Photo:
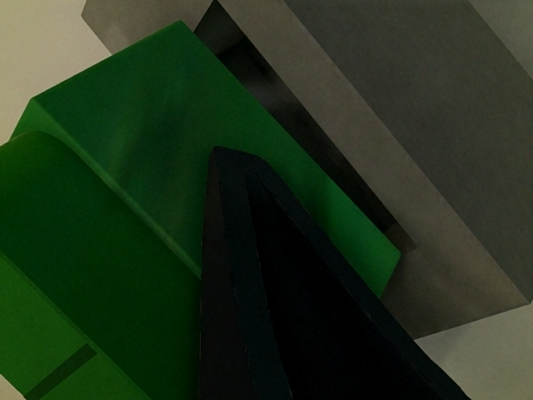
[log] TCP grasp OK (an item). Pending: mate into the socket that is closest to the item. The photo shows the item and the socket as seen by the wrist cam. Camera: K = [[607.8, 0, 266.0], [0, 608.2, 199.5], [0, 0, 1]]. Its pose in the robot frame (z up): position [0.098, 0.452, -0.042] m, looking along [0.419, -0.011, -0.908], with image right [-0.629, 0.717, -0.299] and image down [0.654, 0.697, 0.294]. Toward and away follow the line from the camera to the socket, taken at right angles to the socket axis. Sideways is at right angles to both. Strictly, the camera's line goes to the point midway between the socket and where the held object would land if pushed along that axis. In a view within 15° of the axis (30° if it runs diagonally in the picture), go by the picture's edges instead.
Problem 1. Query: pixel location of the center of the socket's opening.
[276, 158]

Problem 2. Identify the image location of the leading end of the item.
[250, 178]

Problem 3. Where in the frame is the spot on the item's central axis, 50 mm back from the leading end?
[90, 342]

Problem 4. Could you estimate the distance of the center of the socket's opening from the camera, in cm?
13.2 cm

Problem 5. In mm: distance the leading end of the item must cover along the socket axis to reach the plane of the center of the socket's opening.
9 mm

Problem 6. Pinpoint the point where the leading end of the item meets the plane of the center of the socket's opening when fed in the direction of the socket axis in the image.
[275, 158]

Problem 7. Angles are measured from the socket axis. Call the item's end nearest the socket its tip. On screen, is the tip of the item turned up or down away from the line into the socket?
up

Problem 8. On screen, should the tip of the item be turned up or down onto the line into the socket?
down

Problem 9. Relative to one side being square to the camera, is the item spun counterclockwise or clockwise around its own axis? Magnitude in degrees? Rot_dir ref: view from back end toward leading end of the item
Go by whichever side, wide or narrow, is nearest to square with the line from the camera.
clockwise, 2.8°

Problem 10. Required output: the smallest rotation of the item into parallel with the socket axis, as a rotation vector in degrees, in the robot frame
[7, 9, -3]

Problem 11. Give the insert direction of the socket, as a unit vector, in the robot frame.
[-0.45, 0.09, -0.89]

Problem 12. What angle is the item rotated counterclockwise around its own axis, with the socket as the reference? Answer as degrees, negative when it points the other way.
-0.2

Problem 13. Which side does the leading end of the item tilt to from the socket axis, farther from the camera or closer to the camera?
farther
